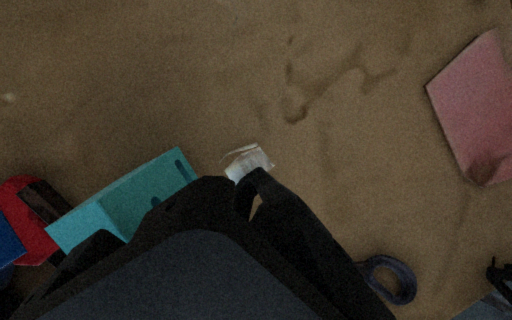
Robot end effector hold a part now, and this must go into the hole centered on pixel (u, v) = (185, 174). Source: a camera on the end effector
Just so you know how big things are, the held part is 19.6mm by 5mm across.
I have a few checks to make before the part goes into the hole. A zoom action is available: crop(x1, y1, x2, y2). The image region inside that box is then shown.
crop(160, 120, 300, 260)
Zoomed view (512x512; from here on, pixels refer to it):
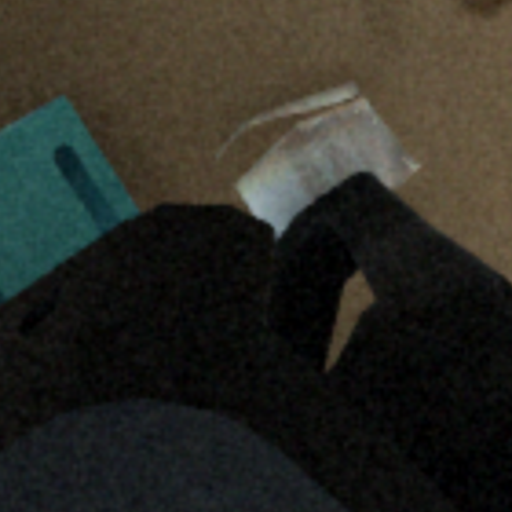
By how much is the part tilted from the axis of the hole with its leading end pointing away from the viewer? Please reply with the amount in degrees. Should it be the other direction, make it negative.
-14
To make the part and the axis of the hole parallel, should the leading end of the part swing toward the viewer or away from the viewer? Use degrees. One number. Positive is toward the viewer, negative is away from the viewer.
-14
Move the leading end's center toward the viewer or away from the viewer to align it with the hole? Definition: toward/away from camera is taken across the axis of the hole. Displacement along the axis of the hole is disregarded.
away
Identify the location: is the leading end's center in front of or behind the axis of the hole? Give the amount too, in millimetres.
in front, 9.3 mm
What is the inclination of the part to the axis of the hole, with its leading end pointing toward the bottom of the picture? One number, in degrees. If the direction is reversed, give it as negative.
5
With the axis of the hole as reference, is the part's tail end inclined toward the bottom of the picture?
no
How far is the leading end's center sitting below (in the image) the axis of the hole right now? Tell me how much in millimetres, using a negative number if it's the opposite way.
15.3
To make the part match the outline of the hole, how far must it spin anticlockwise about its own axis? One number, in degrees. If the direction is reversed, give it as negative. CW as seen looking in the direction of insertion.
-4
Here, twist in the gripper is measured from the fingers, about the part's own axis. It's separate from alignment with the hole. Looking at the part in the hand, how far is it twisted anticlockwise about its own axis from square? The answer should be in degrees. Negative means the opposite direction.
-7
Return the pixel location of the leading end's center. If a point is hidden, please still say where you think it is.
(256, 218)
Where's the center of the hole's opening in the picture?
(93, 199)
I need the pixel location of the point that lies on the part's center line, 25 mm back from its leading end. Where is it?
(387, 138)
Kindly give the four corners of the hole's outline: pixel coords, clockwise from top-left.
(49, 154), (67, 139), (133, 241), (119, 260)
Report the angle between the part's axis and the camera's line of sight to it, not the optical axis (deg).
82 degrees
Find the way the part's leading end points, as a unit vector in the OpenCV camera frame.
[-0.85, 0.52, 0.01]
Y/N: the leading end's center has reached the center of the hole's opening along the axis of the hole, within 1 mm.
no
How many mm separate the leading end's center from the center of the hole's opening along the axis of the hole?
30.2 mm
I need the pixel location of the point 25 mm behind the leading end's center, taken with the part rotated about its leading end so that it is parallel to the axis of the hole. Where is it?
(391, 153)
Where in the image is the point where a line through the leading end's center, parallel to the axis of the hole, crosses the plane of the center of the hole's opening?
(107, 289)
